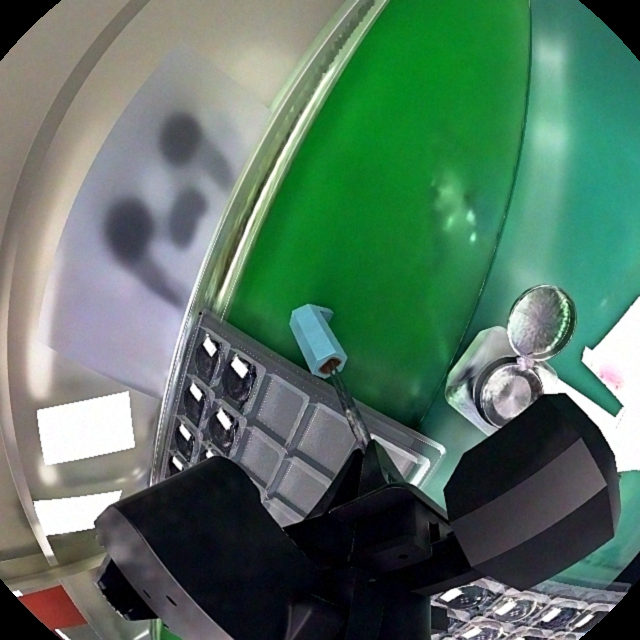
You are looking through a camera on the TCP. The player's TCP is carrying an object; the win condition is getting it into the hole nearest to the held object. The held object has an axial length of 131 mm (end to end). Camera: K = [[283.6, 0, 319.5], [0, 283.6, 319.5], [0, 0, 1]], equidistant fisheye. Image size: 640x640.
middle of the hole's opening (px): [330, 366]
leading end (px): [329, 363]
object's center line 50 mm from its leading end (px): [358, 427]
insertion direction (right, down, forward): [-0.36, -0.61, 0.70]
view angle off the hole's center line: 54.5 degrees
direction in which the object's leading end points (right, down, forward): [-0.33, -0.69, 0.65]
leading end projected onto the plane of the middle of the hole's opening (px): [329, 362]
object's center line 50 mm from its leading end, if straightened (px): [361, 423]
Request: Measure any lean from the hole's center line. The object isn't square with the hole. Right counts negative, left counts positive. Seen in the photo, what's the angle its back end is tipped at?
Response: 3.2°
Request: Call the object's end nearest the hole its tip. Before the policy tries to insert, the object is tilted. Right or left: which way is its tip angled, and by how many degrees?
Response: Right, 3.2 degrees
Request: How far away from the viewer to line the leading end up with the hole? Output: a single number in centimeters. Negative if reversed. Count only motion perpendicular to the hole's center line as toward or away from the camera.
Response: 0.41
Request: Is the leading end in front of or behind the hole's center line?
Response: in front
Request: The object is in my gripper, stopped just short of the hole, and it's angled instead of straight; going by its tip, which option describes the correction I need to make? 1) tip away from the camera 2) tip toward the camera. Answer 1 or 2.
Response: 1
